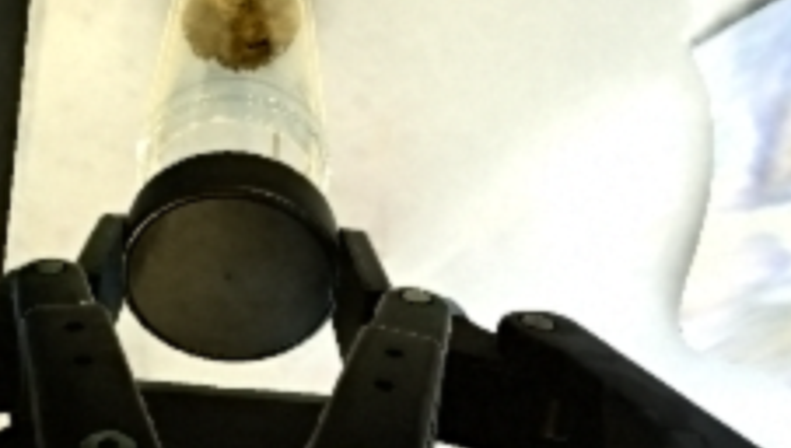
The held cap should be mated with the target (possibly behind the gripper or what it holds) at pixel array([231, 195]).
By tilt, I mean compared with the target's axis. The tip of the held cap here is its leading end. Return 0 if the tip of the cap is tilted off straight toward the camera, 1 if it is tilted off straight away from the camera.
1
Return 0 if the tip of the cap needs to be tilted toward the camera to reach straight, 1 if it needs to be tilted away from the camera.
0
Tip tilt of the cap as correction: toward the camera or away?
As correction, the tip should be tilted 3° toward the camera.
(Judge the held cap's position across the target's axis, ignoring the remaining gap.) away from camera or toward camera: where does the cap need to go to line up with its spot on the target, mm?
toward camera, 11.4 mm
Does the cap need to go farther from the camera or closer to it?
Closer to the camera, by 11.4 mm.
